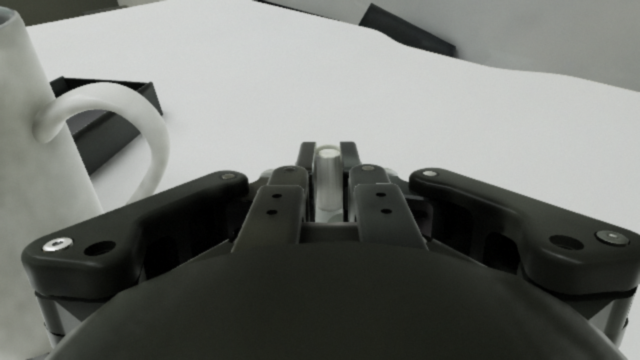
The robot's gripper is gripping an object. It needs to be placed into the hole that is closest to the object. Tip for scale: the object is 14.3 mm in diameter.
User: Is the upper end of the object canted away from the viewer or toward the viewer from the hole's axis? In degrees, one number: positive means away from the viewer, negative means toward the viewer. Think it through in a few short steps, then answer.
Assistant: If it were straight, the object would be seen about 49° from end-on
It's seen about 55° from end-on
Its upper end leans 55 - 49 = 6° away from the viewer, so its bottom points toward the viewer
So: 6
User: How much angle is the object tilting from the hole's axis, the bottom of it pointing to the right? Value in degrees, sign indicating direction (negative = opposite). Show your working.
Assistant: Bottom at [330, 203]
20 mm back along its center line: [328, 166]
If it were straight, that would be at [329, 168]
The difference has a component of 0.3 px to the left
At about 2.26 px/mm, that's 0.3 / 2.26 = 0.1 mm
Its upper end leans asin(0.1 / 20) = 0° that way
So: 0
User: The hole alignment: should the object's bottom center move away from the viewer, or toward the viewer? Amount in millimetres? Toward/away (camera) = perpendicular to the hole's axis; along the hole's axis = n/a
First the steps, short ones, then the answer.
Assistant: Bottom at [330, 203], hole at [345, 225]
Gap along the axis ≈ 12.3 mm
Pushed straight in, it lands at [330, 222]
Its miss has a component of 3.5 px away from the viewer
Scale that way ≈ 1.42 px/mm
Offset = 3.5 / 1.42 = 2.5 mm
So: Toward, 2.5 mm
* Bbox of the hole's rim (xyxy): [326, 212, 364, 239]
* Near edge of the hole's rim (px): [346, 239]
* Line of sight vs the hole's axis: 46°
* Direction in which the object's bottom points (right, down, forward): [0.04, 0.85, 0.52]
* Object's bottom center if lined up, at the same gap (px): [345, 206]
